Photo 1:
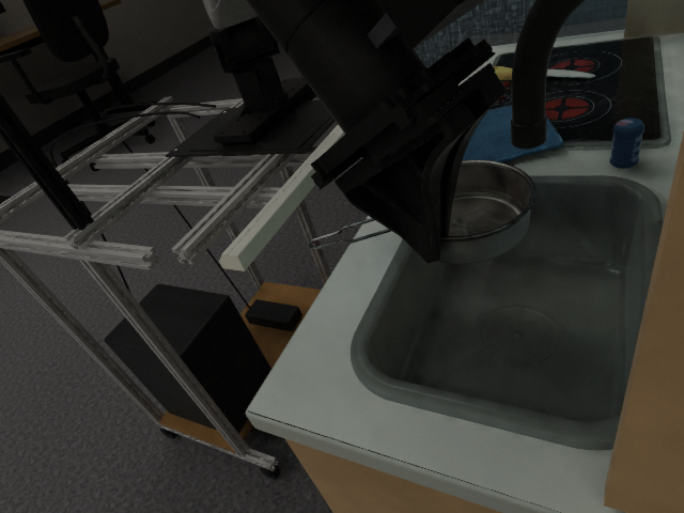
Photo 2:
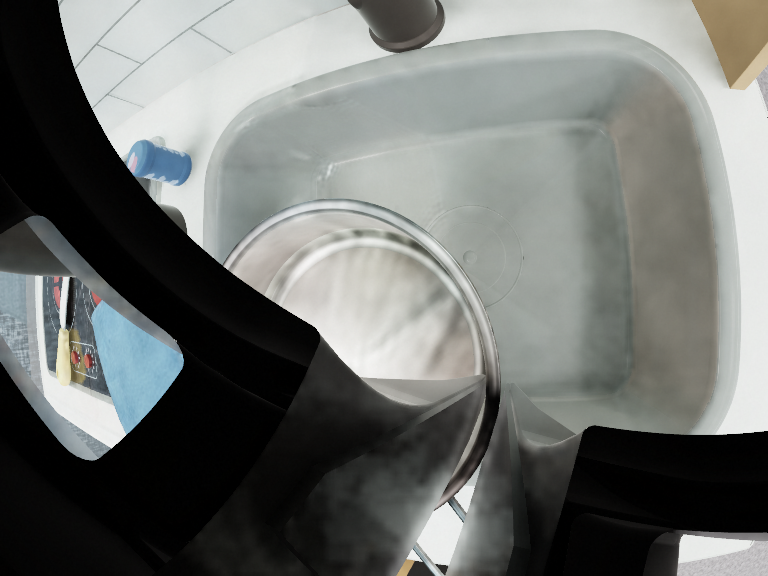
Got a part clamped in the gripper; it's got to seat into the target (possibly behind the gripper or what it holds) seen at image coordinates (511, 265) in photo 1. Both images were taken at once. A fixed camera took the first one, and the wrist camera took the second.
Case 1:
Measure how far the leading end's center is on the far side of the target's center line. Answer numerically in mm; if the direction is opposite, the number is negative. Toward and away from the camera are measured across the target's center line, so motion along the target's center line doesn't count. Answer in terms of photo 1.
27.0
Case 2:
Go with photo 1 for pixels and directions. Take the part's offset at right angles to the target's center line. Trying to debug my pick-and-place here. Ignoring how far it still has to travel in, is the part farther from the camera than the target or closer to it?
Farther
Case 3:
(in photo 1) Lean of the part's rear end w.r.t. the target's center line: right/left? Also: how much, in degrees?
0°
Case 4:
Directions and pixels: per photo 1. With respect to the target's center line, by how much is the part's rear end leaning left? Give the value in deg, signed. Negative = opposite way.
0
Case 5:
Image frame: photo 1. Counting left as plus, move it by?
-30.5 mm
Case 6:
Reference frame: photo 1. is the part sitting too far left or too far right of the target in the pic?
too far left
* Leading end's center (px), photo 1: (465, 228)
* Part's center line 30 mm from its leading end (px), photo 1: (461, 194)
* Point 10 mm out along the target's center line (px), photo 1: (511, 255)
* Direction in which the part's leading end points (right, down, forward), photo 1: [0.26, 0.76, 0.60]
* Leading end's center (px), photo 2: (363, 358)
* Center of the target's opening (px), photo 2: (425, 254)
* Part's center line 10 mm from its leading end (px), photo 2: (349, 364)
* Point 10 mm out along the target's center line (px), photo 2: (417, 251)
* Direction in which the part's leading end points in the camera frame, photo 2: [0.39, 0.00, 0.92]
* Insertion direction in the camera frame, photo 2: [0.38, 0.00, 0.92]
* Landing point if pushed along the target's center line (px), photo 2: (382, 351)
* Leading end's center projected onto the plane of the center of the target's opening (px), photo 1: (467, 245)
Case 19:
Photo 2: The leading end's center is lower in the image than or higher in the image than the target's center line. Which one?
Lower
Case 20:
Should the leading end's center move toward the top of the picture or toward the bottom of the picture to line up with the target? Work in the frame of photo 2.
Up
